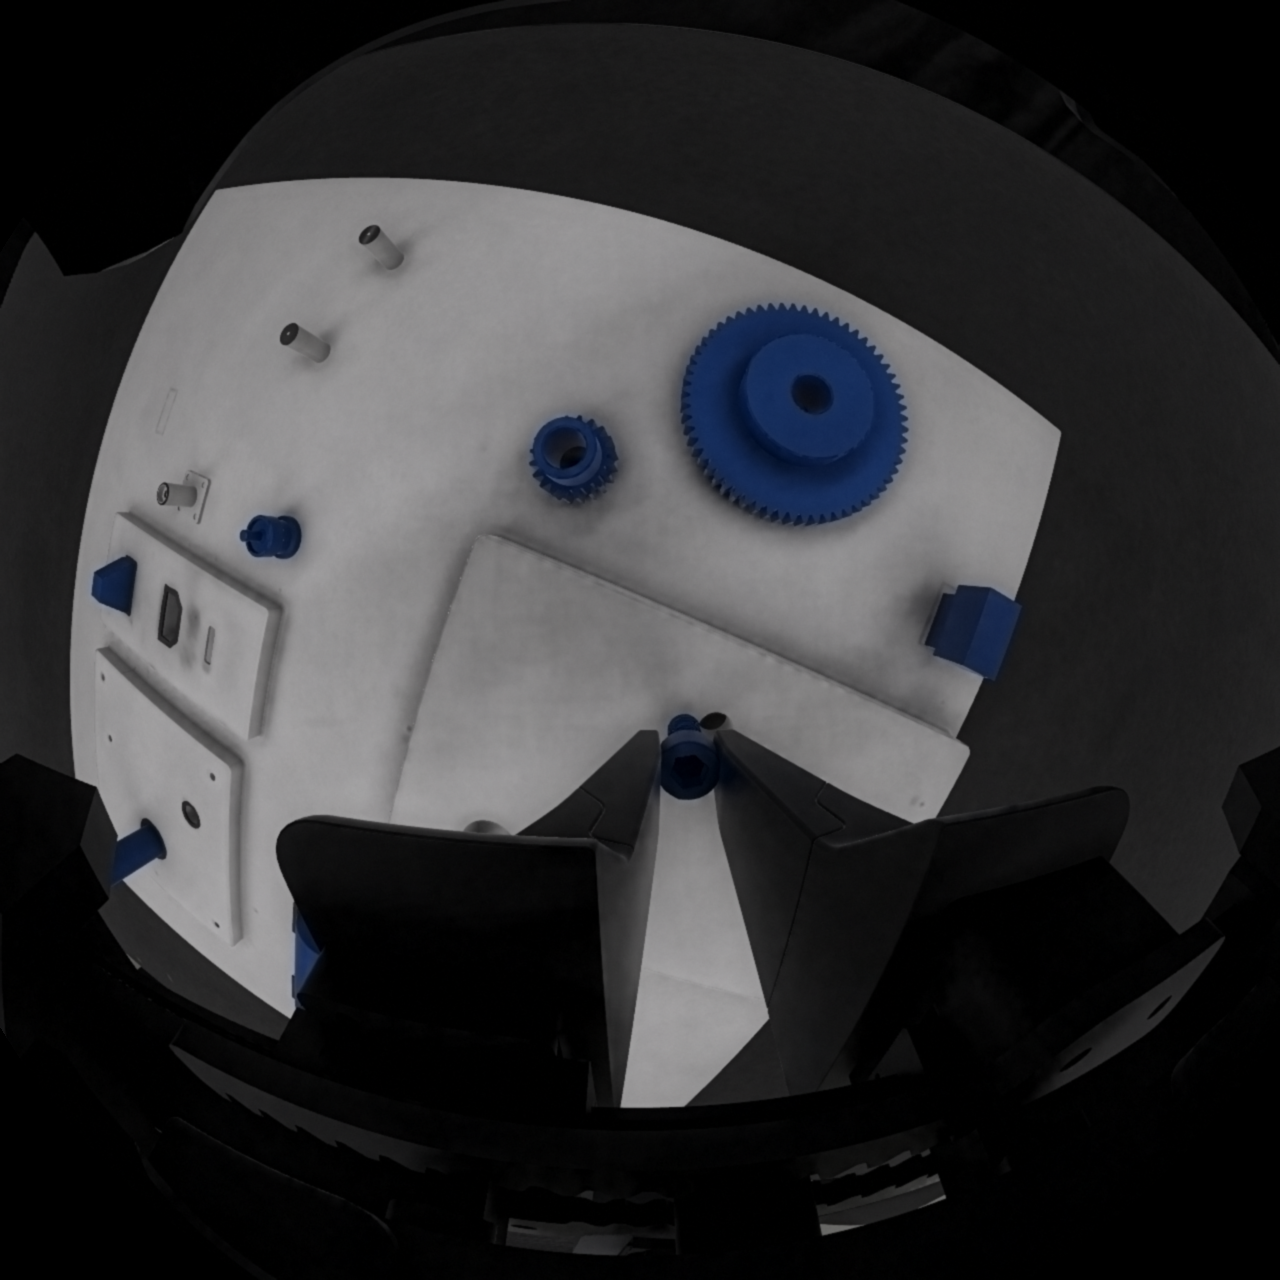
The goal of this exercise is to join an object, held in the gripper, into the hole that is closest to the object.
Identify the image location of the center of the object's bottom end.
(683,729)
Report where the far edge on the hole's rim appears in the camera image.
(719,746)
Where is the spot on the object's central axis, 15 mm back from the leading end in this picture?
(686,749)
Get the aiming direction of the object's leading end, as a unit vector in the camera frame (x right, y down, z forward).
[0.04, -0.13, 0.99]
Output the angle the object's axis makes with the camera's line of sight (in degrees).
18
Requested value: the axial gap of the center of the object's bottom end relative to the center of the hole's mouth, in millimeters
3
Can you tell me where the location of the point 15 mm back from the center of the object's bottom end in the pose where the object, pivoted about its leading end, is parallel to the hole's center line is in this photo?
(686,749)
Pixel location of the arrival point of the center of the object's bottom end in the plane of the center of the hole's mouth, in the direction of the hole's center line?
(683,725)
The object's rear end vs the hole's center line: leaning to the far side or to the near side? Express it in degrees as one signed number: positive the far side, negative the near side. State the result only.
0
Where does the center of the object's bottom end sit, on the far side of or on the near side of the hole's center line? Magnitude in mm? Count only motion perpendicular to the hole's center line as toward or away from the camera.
3 mm to the near side
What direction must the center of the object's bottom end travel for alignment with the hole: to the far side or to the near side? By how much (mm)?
3 mm to the far side
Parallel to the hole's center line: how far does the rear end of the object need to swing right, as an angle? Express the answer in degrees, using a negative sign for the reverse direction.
0
